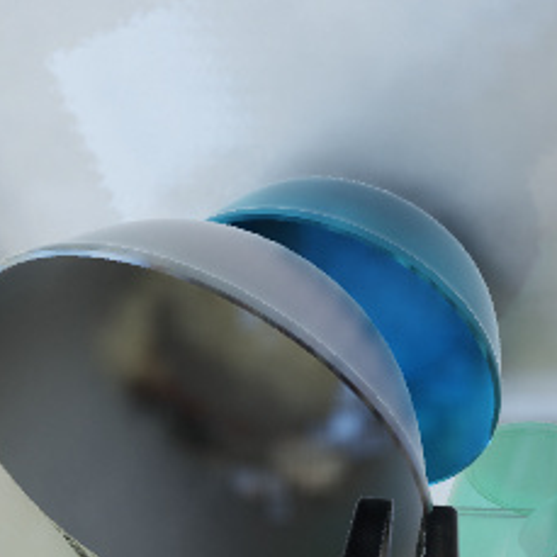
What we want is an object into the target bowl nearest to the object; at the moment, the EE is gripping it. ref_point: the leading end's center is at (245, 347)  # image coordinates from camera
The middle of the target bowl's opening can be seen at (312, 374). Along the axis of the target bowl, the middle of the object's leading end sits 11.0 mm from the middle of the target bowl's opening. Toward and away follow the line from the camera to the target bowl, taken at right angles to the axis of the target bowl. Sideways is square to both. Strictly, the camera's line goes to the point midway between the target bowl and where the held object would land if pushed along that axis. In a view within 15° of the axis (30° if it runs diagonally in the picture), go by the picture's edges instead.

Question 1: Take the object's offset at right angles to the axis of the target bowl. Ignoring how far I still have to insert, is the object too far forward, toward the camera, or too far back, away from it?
It's too far forward.
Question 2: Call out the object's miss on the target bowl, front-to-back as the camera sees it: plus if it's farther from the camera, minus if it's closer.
-8 mm
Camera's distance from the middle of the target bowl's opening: 20.6 cm
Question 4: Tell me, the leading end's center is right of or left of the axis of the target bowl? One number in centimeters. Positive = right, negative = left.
-2.0
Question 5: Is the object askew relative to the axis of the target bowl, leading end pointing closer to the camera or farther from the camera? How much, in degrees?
Farther, 6°
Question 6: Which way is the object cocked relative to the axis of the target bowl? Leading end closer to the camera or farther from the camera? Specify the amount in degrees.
Farther, 6°
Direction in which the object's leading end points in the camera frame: [0.28, -0.45, 0.85]
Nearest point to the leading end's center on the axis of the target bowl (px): (299, 399)
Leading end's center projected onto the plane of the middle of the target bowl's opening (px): (261, 323)
